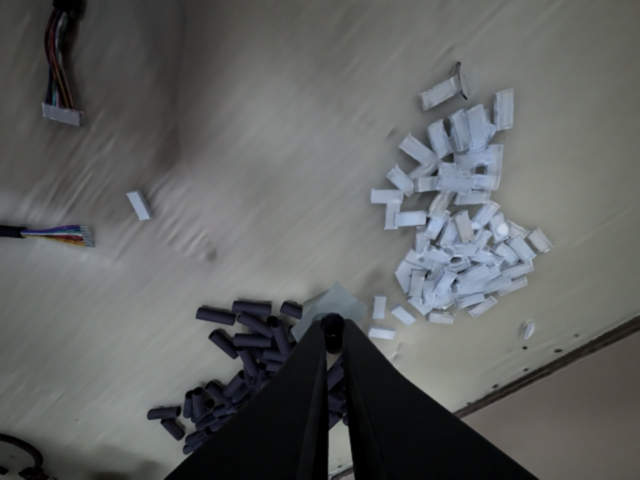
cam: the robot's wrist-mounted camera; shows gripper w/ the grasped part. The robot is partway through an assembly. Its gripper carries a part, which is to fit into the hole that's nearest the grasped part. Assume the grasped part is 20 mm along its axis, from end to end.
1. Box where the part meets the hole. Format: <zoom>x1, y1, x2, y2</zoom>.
<zoom>270, 290, 390, 410</zoom>
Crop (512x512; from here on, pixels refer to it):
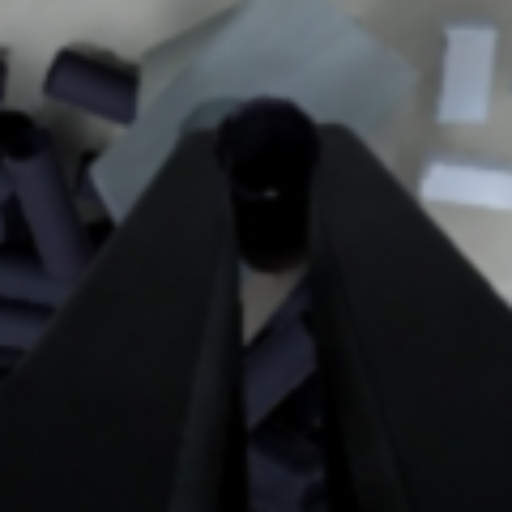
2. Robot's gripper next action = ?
Shift the part 0.36 cm left and 0.82 cm up in the image. Then push it straight in.
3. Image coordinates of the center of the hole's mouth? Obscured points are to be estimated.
(226, 147)
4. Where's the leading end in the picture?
(272, 228)
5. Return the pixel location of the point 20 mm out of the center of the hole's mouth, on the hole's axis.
(217, 68)
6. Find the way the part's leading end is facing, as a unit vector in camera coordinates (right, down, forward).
[0.06, 0.55, 0.83]
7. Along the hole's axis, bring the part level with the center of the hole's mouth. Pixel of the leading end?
(272, 251)
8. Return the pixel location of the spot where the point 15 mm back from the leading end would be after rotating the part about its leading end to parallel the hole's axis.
(272, 177)
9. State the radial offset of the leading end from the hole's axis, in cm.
0.90 cm
